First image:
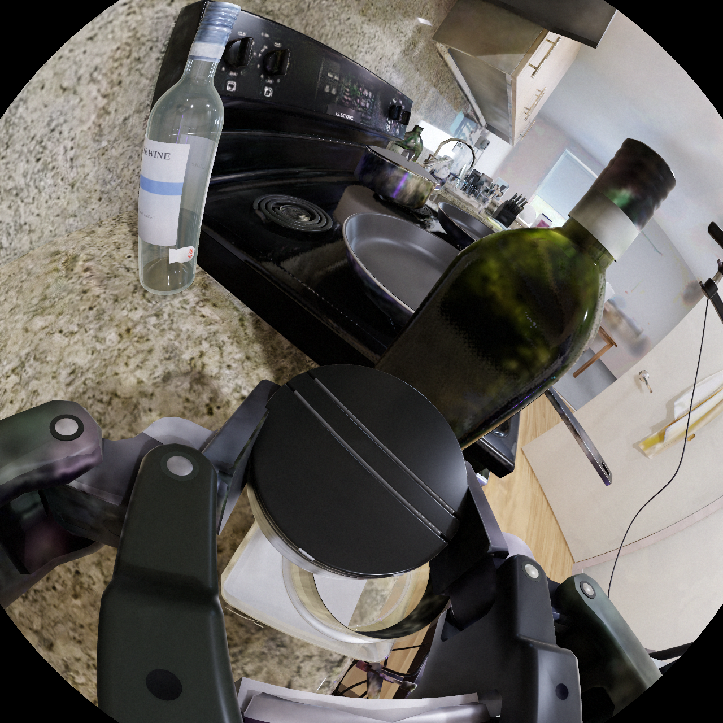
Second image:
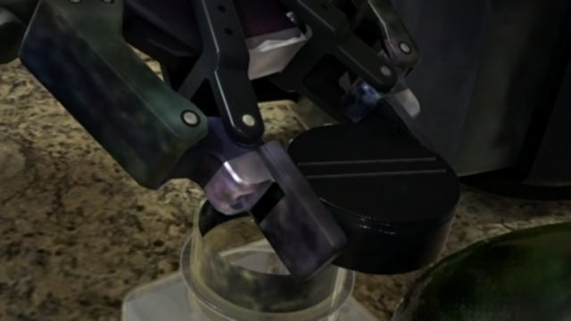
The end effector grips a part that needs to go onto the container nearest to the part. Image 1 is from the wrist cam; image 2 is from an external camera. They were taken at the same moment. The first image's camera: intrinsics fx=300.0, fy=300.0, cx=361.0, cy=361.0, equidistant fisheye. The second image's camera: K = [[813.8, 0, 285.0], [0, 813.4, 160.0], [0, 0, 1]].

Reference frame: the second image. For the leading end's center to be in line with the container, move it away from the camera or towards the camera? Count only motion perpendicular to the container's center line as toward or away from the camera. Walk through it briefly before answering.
The second image: leading end at (360, 219), container at (274, 223)
The first image: leading end at (346, 482), container at (394, 561)
Let g be the gap along the axis, d the offset away from the second image's camera, and s the offset to the right in the second image
s ≈ 26.7 mm
In the second image it looks 5.3 mm out along the axis: 0.79 g + 0.61 d - 0.04 s = 5.3
In the first image it looks -10.3 mm out along the axis: 0.51 g - 0.83 d - 0.23 s = -10.3
Solving: g = 2.8 mm, d = 6.8 mm
Answer: Towards
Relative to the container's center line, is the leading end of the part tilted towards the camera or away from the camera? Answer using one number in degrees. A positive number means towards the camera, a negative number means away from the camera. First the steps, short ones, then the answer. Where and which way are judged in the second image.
If it were straight, the part would be seen about 54° from end-on
It's seen about 56° from end-on
Its rear end leans 56 - 54 = 2° away from the camera, so its leading end points towards the camera
Answer: 2
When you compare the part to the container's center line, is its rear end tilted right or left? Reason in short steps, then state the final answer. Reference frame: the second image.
Leading end at (360, 219)
20 mm back along its center line: (374, 167)
If it were straight, that would be at (371, 168)
The difference has a component of 2.7 px right
At about 3.26 px/mm, that's 2.7 / 3.26 = 0.8 mm
Its rear end leans asin(0.8 / 20) = 2° that way, so its leading end points left
Answer: Right
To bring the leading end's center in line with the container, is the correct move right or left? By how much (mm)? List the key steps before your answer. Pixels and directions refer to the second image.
Leading end at (360, 219), container at (274, 223)
Gap along the axis ≈ 2.8 mm
Pushed straight on, it lands at (358, 226)
Its miss has a component of 83.3 px right
Scale that way ≈ 3.12 px/mm
Offset = 83.3 / 3.12 = 26.7 mm
Answer: Left, 26.7 mm
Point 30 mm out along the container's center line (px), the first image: (465, 547)
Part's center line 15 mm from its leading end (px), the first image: (366, 463)
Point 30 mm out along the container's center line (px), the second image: (285, 144)
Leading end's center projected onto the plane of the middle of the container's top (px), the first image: (342, 485)
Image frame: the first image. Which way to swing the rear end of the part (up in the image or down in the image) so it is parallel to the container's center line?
Down
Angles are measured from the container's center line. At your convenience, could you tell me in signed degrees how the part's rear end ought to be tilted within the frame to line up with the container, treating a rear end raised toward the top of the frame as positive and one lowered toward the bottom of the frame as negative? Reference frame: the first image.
-2°
